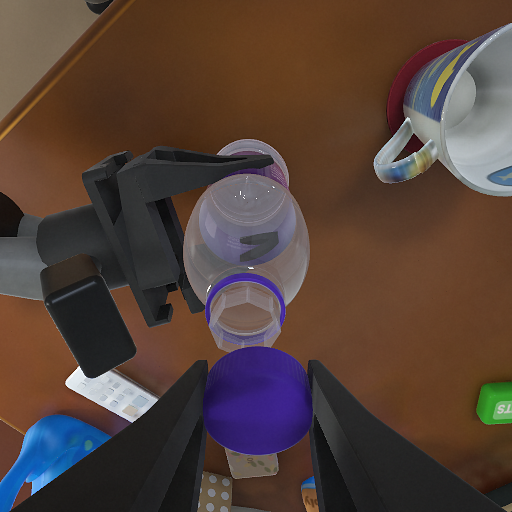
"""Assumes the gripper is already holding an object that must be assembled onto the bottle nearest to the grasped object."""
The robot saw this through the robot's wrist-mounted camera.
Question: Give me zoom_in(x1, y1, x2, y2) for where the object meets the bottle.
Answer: zoom_in(160, 280, 340, 460)
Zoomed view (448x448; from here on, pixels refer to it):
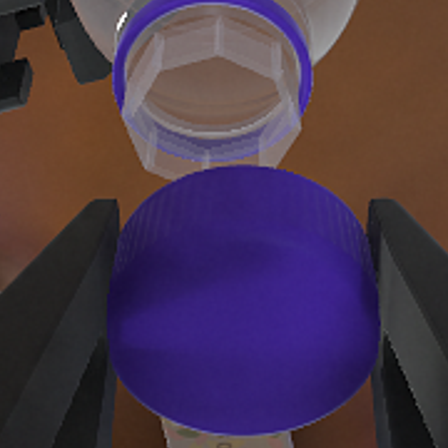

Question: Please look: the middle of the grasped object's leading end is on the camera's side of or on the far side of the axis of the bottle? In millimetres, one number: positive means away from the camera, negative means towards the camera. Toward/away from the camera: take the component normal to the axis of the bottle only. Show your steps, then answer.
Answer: Leading end at (242, 266), bottle at (212, 123)
Gap along the axis ≈ 23.5 mm
Pushed straight on, it lands at (240, 140)
Its miss has a component of 16.4 px away from the camera
Scale that way ≈ 5.95 px/mm
Offset = 16.4 / 5.95 = 2.8 mm
Answer: 2.8

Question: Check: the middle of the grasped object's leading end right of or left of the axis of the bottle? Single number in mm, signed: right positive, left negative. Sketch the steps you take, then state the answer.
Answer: Leading end at (242, 266), bottle at (212, 123)
Gap along the axis ≈ 23.5 mm
Pushed straight on, it lands at (240, 140)
Its miss has a component of 28.7 px right
Scale that way ≈ 7.31 px/mm
Offset = 28.7 / 7.31 = 3.9 mm
Answer: 3.9

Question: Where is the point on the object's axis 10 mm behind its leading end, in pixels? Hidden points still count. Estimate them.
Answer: (243, 335)

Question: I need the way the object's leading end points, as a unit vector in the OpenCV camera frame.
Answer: [0.00, -0.42, 0.91]

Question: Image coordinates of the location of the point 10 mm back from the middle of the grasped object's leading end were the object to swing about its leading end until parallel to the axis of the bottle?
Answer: (244, 336)
